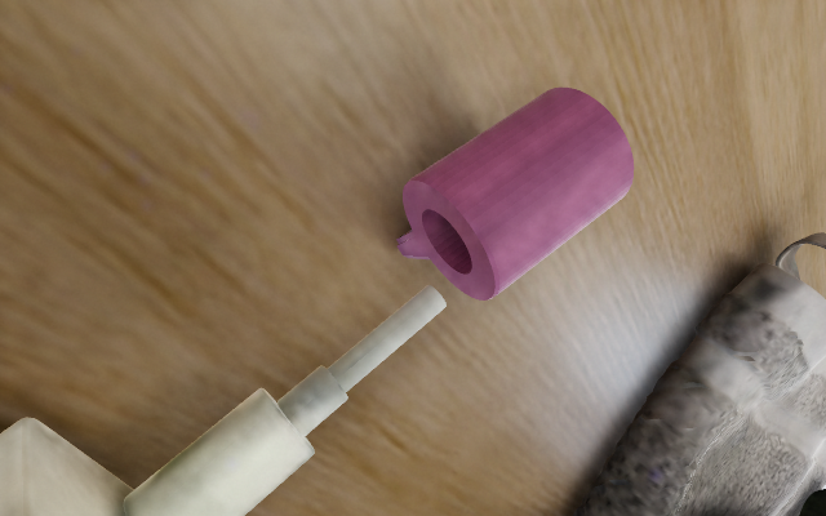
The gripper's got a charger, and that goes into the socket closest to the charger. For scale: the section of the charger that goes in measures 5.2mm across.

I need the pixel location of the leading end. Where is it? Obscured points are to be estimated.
(436, 296)

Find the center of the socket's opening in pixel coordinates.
(446, 242)

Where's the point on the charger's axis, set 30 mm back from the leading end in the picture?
(242, 458)

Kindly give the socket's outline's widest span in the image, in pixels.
77 px

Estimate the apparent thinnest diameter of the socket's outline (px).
28 px

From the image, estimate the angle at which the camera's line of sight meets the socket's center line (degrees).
69°

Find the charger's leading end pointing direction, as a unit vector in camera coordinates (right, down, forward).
[0.75, -0.60, 0.29]

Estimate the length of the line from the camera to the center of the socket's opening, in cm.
7.4 cm

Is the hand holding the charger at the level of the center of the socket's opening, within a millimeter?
No

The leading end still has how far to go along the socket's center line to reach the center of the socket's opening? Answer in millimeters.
5.8 mm

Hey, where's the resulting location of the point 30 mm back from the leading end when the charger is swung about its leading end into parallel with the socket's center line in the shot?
(232, 447)

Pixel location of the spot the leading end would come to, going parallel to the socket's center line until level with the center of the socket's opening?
(470, 270)

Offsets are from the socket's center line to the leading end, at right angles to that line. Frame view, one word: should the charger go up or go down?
up

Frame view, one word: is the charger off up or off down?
down

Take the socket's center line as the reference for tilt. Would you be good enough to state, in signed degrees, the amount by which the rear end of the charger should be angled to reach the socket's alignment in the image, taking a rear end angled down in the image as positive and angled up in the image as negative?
-3°

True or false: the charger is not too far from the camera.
True

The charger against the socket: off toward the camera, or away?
toward the camera

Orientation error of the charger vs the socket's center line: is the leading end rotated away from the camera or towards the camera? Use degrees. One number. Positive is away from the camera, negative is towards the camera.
-1

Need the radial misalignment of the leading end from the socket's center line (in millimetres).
5.1 mm
